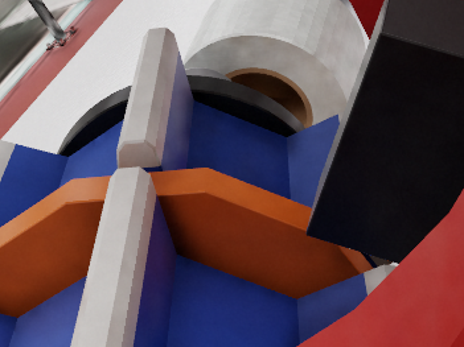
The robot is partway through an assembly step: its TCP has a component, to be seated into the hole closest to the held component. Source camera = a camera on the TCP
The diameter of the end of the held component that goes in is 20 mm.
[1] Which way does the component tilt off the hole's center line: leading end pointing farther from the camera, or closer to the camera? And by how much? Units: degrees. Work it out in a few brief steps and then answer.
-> If it were straight, the component would be seen about 37° from end-on
It's seen about 26° from end-on
Its back end leans 37 - 26 = 11° closer to the camera, so its leading end points farther from the camera
Final answer: Farther, 11 degrees
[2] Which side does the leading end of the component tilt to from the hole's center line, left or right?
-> Left
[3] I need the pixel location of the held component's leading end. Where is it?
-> [199, 104]
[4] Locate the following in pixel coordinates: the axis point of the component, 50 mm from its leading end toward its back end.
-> [186, 235]
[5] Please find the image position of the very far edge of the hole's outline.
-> [244, 149]
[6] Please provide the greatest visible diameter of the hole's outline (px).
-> 97 px
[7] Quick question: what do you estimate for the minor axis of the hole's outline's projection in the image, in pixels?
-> 78 px
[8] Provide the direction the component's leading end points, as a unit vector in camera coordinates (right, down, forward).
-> [0.08, -0.55, 0.83]
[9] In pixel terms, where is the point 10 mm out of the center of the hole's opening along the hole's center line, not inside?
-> [249, 141]
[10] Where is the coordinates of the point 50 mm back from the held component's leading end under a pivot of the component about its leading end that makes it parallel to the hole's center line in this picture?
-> [130, 265]
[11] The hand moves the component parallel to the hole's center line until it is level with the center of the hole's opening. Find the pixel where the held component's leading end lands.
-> [203, 94]
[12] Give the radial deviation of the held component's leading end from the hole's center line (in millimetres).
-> 12.4 mm
